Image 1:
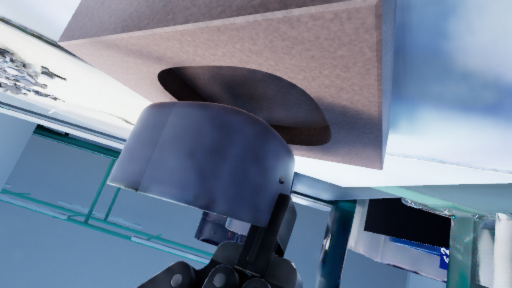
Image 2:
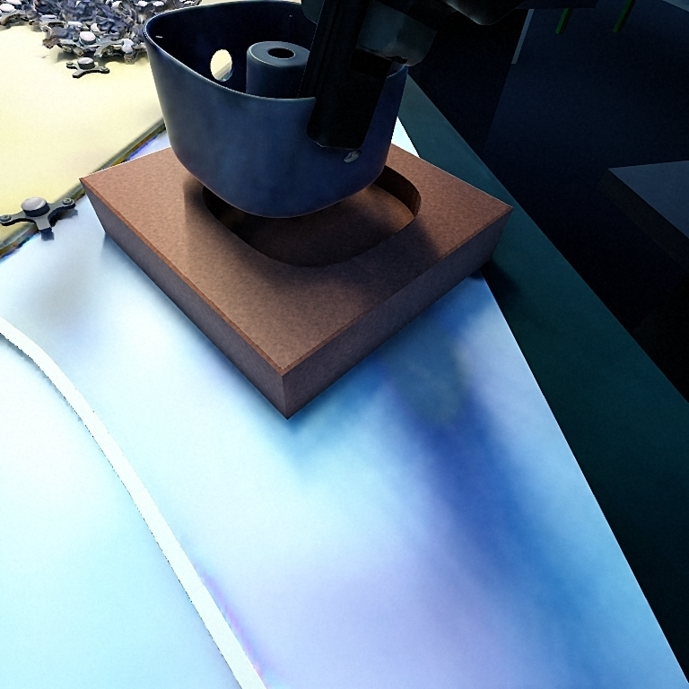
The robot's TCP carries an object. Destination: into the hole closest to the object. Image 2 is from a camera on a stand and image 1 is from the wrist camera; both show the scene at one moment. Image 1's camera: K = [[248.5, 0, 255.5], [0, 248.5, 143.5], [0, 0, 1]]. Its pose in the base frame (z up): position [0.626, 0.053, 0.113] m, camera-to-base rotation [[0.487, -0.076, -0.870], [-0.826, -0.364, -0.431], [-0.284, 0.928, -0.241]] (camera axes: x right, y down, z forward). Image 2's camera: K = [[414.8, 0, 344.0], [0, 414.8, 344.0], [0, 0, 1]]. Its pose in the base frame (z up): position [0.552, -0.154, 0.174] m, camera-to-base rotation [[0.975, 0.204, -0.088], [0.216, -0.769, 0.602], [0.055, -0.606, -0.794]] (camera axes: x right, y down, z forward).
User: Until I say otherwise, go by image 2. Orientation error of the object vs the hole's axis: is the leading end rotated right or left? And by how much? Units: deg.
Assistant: Left, 4°

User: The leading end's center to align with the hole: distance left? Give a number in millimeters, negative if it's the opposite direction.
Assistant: -14

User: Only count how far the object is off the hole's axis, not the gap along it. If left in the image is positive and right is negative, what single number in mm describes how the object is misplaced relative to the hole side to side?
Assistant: +14 mm

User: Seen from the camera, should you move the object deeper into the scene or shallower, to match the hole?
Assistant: Shallower

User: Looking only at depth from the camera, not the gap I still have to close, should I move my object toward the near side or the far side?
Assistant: Toward the near side.
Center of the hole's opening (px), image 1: [247, 114]
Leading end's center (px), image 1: [224, 133]
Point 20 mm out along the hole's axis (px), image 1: [236, 149]
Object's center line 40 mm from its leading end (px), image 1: [202, 202]
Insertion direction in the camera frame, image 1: [0.28, -0.93, 0.24]
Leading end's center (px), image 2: [281, 159]
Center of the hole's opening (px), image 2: [313, 192]
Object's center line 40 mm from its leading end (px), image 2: [280, 52]
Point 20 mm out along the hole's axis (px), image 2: [313, 148]
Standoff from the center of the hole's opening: 11 mm
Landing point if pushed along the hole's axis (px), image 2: [282, 182]
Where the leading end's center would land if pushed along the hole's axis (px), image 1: [230, 116]
